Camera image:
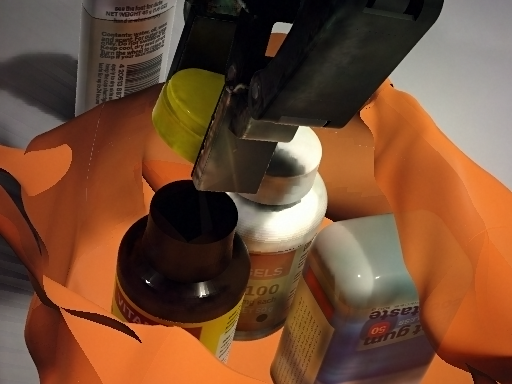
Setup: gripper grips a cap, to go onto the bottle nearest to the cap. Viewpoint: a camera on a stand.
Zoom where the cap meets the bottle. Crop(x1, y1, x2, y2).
crop(100, 40, 350, 290)
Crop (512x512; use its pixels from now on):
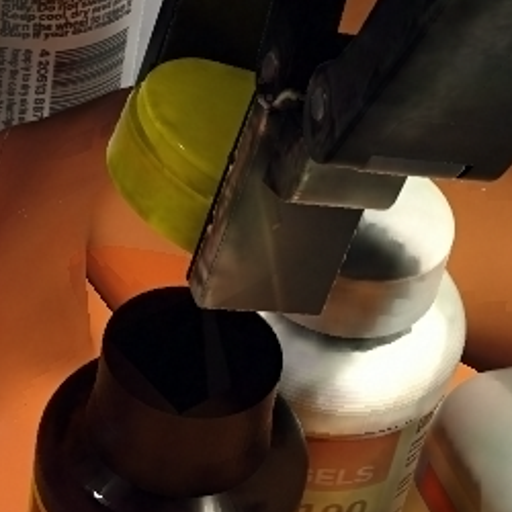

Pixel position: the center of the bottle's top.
(193, 350)

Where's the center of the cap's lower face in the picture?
(219, 198)

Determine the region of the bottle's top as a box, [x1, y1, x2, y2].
[102, 286, 283, 418]

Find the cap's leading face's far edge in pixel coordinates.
(225, 137)

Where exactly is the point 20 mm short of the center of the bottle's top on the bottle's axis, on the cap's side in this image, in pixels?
(209, 268)

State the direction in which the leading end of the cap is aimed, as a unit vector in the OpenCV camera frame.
[-0.45, 0.74, 0.50]

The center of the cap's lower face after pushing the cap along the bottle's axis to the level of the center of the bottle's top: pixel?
(191, 347)

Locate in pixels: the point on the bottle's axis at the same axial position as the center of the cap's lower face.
(221, 201)

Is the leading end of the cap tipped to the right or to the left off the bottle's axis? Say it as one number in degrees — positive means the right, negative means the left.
-16

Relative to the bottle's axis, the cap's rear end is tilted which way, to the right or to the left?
right

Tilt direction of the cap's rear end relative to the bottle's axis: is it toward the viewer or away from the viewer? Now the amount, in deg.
12° away

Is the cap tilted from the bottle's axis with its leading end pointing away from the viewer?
no
